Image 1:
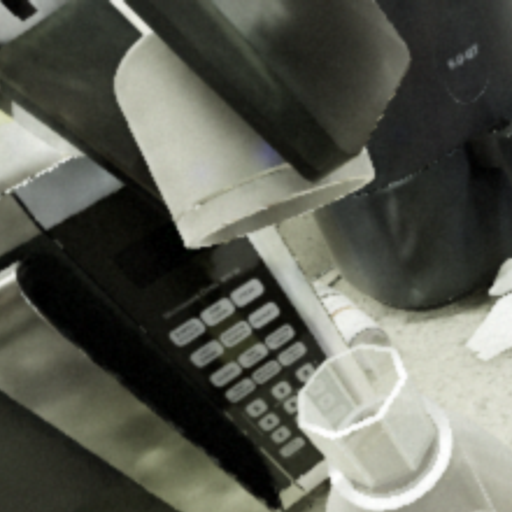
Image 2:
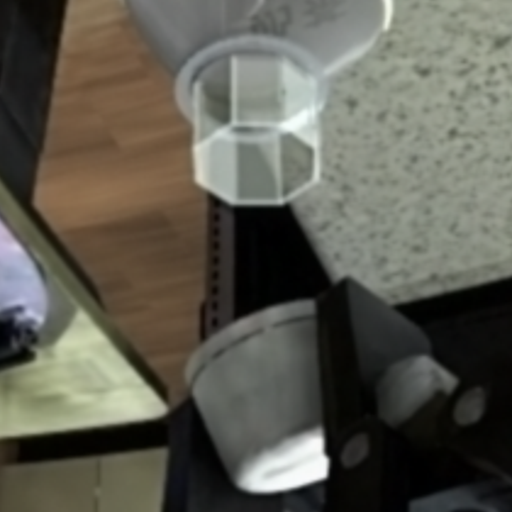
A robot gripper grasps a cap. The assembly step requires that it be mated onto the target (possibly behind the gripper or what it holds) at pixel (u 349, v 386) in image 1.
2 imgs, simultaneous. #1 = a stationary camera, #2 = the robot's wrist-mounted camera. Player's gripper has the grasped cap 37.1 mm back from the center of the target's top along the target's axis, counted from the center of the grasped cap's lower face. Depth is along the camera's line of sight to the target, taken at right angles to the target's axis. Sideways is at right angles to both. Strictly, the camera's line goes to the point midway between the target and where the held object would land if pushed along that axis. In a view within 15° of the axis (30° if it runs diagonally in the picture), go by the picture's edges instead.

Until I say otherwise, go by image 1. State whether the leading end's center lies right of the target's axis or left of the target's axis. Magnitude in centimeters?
0.64 cm right
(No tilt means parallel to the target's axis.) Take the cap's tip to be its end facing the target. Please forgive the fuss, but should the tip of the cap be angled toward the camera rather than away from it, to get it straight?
No
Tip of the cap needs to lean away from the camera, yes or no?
Yes
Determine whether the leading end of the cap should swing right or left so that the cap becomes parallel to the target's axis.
Right
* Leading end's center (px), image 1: [285, 215]
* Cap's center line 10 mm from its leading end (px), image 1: [257, 152]
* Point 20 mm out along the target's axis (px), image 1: [303, 316]
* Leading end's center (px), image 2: [267, 345]
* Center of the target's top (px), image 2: [257, 165]
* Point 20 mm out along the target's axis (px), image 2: [258, 248]
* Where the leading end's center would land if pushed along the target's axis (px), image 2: [262, 186]
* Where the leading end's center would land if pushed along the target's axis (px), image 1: [375, 370]
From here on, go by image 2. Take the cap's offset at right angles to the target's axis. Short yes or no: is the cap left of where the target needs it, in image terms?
No
